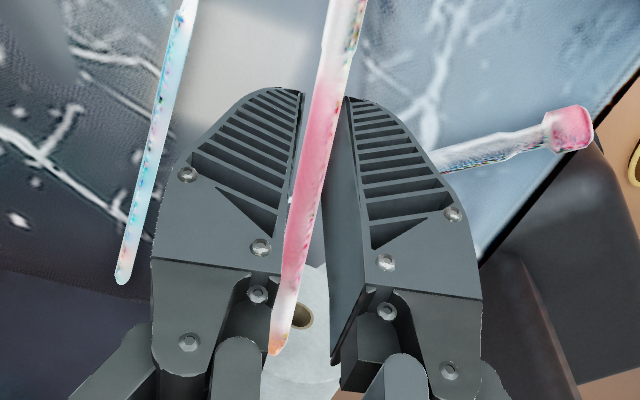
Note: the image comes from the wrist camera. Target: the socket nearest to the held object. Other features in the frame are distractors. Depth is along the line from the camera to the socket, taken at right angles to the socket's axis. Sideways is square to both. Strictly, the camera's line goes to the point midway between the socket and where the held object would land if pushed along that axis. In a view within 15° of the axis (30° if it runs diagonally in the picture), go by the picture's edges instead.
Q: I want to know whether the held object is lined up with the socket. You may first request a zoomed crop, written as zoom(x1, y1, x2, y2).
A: zoom(190, 260, 330, 400)
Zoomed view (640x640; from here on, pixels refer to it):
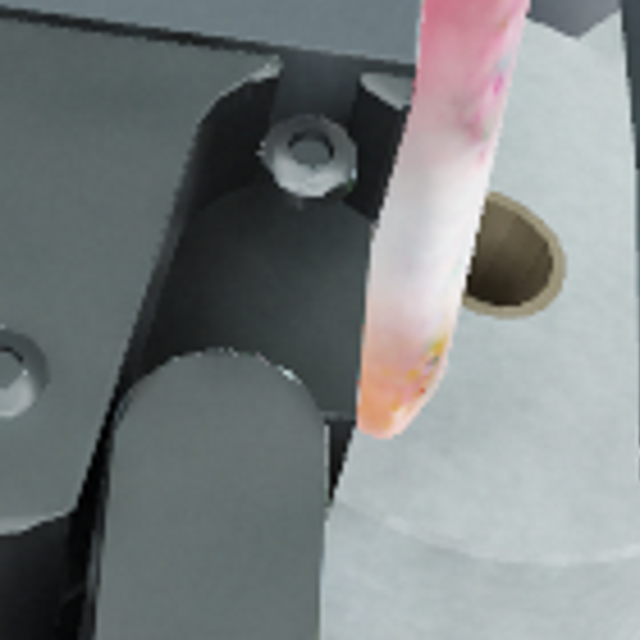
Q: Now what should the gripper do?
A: Tilt the held object's back end 12° right and 6° closer to the camera, pivoting on its leading end. Move the held object 1.3 mm right and 22.6 mm farther from the camera. Then push it straight in.
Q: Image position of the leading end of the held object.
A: (379, 415)
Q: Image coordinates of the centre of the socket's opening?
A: (492, 251)
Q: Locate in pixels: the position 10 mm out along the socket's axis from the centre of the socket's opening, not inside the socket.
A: (537, 171)
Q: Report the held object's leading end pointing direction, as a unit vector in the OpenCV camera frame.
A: [-0.19, 0.85, 0.49]
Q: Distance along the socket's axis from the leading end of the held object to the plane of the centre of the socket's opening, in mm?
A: 4.8 mm
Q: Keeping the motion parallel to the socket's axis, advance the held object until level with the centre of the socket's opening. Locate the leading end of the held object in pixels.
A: (357, 454)
